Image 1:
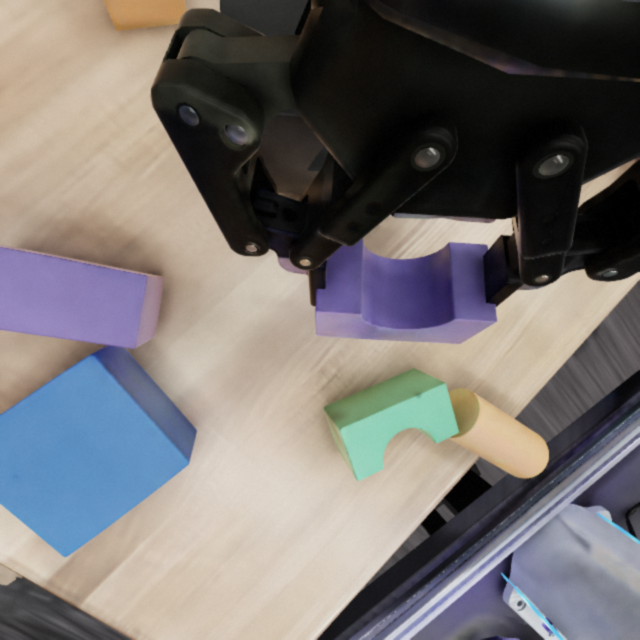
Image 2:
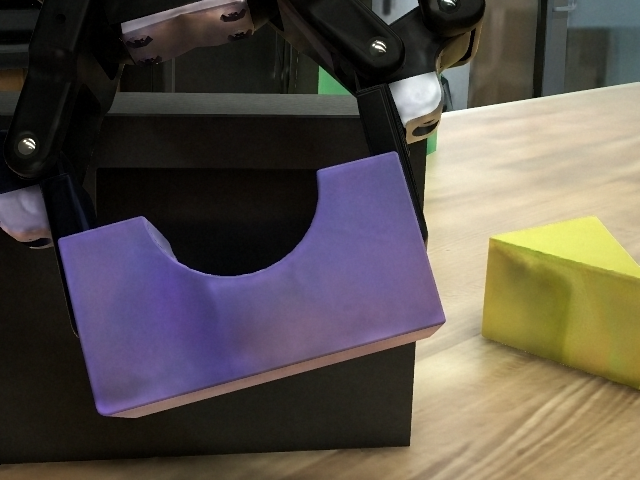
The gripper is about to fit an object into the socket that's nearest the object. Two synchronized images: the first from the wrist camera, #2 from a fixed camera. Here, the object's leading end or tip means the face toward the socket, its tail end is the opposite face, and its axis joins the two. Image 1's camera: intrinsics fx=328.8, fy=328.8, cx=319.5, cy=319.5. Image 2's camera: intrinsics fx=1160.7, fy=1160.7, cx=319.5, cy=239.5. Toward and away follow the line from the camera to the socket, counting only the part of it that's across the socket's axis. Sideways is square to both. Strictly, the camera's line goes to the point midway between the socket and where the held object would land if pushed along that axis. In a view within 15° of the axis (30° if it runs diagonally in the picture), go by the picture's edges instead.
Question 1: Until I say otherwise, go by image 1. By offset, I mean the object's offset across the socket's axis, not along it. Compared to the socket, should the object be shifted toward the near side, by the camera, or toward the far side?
Toward the near side, 3.7 mm.
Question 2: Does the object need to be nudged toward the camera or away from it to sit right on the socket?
Toward it
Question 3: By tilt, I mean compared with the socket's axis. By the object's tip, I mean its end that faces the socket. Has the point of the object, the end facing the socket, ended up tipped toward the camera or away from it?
Away from it
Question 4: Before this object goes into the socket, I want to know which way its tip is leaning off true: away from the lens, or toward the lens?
Away from the lens
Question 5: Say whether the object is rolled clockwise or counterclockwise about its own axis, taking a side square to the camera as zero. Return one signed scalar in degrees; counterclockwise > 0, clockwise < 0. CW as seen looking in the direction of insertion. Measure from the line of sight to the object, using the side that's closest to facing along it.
-12
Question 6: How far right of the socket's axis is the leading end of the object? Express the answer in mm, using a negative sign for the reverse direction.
-0.3
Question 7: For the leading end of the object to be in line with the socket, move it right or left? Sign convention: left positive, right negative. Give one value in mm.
-0.3
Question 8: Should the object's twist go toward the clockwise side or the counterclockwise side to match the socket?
clockwise
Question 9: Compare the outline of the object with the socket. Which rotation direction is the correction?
Clockwise
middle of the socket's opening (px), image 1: (394,160)
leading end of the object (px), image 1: (394,259)
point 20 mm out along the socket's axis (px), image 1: (394,204)
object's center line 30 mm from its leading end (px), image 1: (394,316)
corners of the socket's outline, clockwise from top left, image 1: (328,137), (494,149), (440,177), (306,170)
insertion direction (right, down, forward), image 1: [-0.03, -0.99, -0.13]
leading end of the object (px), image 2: (260,299)
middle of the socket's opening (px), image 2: (234,238)
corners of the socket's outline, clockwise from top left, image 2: (94,167), (372,167), (365,304), (96,310)
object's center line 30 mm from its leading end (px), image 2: (249,285)
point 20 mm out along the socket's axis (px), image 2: (242,257)
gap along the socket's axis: 46.2 mm
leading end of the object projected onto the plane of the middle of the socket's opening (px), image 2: (239,250)
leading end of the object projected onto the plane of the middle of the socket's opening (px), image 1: (393,163)
